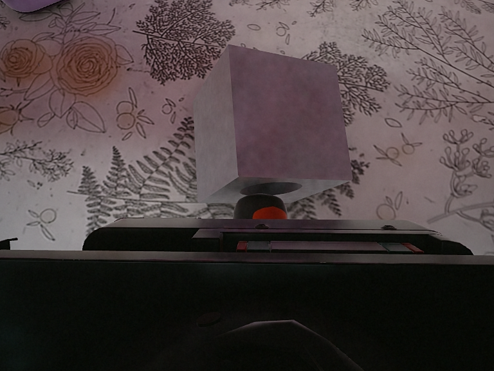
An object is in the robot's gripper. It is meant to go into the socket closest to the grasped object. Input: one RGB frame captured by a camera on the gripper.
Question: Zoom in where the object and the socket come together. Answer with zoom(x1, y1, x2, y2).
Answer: zoom(180, 120, 320, 260)
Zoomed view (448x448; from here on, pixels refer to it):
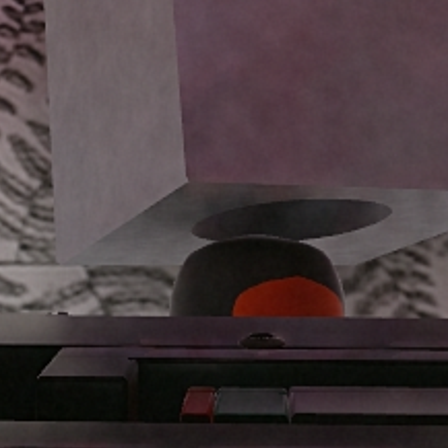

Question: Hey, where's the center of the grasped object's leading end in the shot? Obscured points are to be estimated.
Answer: (255, 240)

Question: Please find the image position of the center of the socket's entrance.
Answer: (290, 222)

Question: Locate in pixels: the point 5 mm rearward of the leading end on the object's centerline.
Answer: (256, 277)

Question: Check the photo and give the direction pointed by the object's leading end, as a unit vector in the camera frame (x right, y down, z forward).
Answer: [0.00, -0.97, 0.25]

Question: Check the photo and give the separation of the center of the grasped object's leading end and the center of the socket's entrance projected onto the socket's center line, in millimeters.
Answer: 2.5 mm

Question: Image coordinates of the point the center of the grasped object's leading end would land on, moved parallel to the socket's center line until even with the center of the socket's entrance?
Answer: (254, 221)

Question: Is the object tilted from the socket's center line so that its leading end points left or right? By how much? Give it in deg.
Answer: Right, 4 degrees

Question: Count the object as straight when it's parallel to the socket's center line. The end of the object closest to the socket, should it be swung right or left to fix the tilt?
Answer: It should be swung left.

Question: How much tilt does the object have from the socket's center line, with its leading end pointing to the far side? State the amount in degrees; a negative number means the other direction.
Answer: 2

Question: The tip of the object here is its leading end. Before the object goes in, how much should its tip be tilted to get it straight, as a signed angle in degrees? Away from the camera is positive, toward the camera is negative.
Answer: -2°

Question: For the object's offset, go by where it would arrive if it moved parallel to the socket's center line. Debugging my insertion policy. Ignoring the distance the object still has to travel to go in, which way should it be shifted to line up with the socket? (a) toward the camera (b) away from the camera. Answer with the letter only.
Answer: b

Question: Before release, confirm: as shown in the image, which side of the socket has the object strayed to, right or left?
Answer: Left

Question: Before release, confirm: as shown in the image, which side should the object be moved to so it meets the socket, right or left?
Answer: Right
